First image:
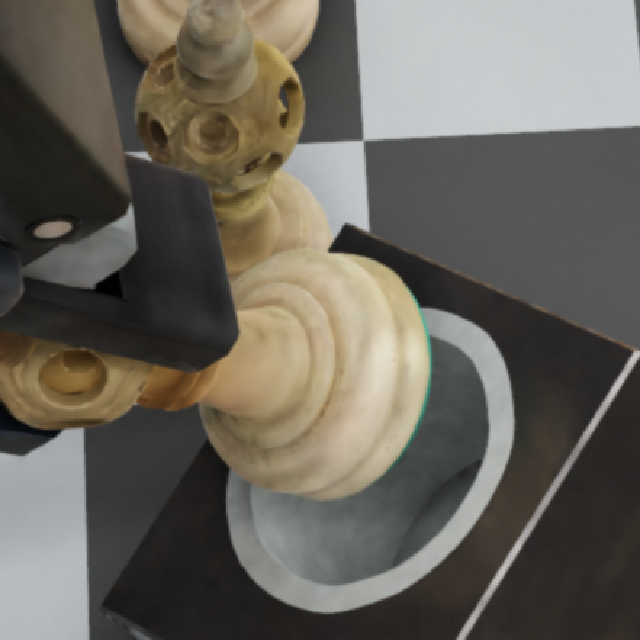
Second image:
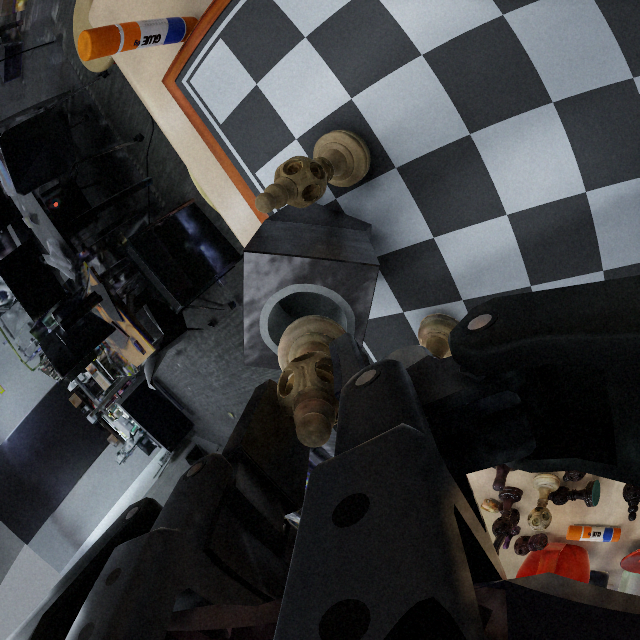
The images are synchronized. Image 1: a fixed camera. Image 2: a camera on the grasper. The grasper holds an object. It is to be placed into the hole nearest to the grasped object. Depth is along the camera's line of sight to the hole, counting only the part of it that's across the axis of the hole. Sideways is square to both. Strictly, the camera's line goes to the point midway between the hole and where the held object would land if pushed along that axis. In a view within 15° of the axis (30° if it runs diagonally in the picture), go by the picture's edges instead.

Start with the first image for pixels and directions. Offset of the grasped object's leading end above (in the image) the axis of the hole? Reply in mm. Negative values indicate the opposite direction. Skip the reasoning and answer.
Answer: 5.1

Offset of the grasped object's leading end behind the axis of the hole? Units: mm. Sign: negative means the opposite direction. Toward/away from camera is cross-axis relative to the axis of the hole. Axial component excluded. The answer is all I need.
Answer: 5.0

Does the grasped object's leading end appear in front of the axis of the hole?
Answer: no

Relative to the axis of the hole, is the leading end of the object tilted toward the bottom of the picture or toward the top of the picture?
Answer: up

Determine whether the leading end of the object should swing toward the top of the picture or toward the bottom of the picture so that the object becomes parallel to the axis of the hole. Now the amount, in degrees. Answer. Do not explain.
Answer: down, 19°

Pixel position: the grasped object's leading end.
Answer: x=343, y=378

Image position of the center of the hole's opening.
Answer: x=368, y=455

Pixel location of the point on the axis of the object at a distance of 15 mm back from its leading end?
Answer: x=255, y=360

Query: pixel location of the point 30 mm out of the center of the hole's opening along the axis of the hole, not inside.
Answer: x=226, y=339

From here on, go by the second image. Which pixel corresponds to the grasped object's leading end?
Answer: x=314, y=349

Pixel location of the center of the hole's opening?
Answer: x=307, y=327

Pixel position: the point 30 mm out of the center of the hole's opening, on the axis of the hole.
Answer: x=302, y=375

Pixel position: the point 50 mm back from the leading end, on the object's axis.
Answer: x=313, y=403

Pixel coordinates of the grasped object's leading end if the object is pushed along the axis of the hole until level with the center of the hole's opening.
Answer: x=315, y=340

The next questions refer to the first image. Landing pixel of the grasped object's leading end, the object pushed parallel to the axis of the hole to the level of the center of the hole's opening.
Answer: x=373, y=402

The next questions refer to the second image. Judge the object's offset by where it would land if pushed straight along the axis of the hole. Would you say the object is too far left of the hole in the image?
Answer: No

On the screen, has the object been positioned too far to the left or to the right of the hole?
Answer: It has been positioned too far to the right.
